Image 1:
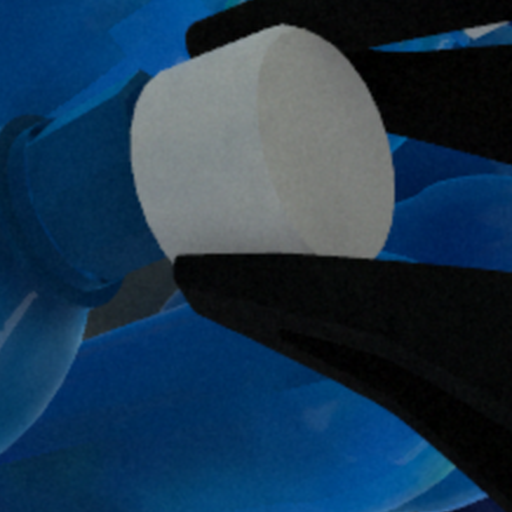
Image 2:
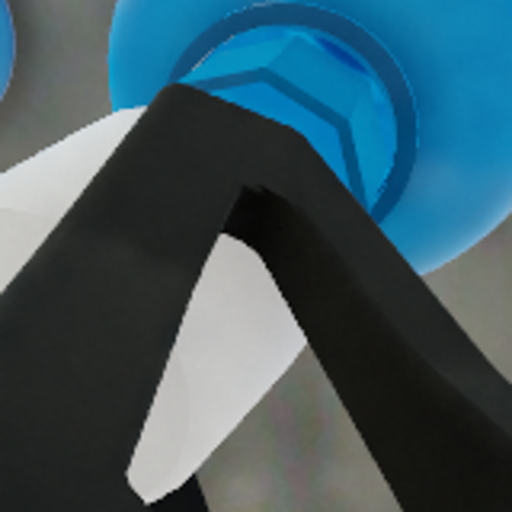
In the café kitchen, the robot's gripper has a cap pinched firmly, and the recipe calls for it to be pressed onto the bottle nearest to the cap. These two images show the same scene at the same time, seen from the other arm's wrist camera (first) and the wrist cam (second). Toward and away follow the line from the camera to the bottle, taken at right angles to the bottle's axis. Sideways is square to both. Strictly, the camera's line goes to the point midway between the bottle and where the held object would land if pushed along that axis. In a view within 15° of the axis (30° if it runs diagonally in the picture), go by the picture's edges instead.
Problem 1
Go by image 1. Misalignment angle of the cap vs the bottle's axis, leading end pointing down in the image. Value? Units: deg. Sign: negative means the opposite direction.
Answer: -6

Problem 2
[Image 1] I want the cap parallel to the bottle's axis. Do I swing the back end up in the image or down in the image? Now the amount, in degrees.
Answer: 6° up

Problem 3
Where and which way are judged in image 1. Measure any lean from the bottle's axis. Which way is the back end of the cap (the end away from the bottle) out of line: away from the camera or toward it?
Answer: Toward it

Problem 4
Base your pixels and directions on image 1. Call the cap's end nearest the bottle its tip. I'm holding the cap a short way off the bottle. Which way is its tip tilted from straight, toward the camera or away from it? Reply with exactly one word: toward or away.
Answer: away

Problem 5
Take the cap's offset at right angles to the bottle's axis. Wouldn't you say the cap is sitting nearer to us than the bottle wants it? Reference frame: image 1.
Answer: Yes

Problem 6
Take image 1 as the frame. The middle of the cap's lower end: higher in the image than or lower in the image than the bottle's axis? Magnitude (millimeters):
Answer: 5 mm lower

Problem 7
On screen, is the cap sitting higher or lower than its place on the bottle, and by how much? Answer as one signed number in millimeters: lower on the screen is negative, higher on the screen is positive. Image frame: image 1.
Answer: -5 mm
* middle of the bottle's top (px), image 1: (174, 153)
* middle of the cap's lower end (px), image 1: (209, 178)
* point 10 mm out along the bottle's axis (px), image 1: (223, 128)
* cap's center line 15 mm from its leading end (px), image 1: (282, 160)
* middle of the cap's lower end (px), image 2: (176, 255)
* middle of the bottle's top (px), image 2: (245, 188)
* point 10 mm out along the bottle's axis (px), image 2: (223, 217)
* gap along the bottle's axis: 7 mm
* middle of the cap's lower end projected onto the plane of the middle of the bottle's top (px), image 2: (193, 234)
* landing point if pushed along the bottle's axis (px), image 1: (174, 195)

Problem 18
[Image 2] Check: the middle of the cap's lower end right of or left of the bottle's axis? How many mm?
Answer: 5 mm left

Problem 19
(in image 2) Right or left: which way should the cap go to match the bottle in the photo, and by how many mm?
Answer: Right, 5 mm
